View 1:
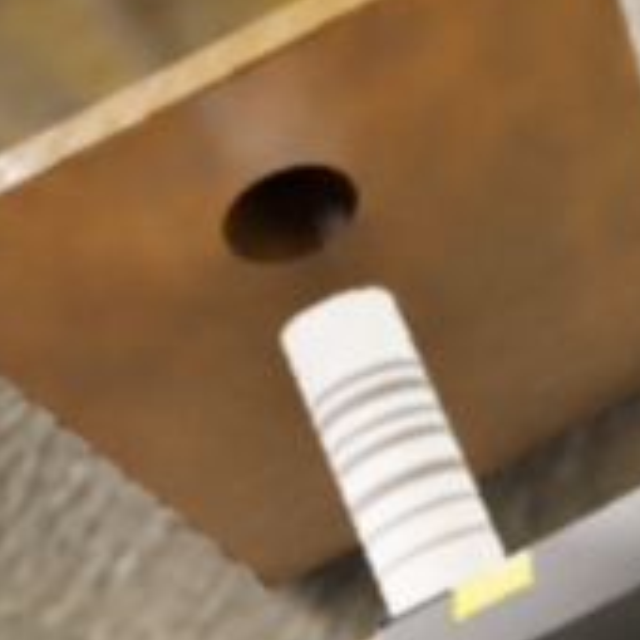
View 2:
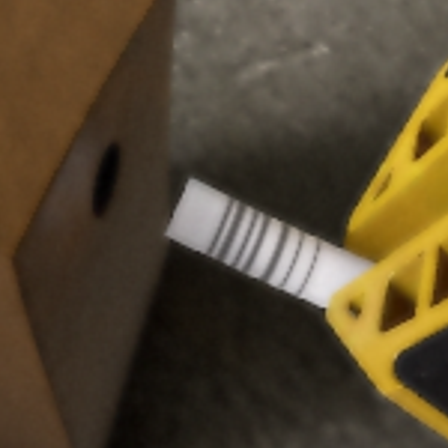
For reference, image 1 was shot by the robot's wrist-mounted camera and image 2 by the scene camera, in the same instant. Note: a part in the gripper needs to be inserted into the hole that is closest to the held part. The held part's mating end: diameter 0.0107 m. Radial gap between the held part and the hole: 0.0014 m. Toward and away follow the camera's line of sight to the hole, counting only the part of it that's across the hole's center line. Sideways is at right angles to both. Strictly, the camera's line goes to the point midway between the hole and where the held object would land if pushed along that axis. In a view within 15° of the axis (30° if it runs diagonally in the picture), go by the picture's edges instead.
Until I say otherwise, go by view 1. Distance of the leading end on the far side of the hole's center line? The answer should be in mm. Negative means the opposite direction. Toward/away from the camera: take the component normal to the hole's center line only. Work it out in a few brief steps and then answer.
View 1: leading end at [337, 319], hole at [291, 215]
View 2: leading end at [177, 205], hole at [106, 180]
Let g be the gap along the axis, d the offset away from view 1's camera, and s the offset to the right in view 1
s ≈ 0.1 mm
In view 1 it looks 10.5 mm out along the axis: 0.77 g + 0.64 d = 10.5
In view 2 it looks 0.5 mm across the axis (down is positive): 0.71 d - 0.7 s = 0.5
Solving: g = 13.0 mm, d = 0.8 mm
Final answer: 0.8
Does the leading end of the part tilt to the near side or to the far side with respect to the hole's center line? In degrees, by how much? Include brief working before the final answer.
If it were straight, the part would be seen about 55° from end-on
It's seen about 69° from end-on
Its tail end leans 69 - 55 = 14° to the far side, so its leading end points to the near side
Final answer: 14° to the near side
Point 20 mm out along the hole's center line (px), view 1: [360, 372]
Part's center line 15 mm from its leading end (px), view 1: [398, 463]
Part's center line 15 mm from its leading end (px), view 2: [258, 245]
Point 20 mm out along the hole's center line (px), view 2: [217, 214]
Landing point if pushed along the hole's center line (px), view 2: [106, 183]
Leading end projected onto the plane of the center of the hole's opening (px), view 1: [294, 220]
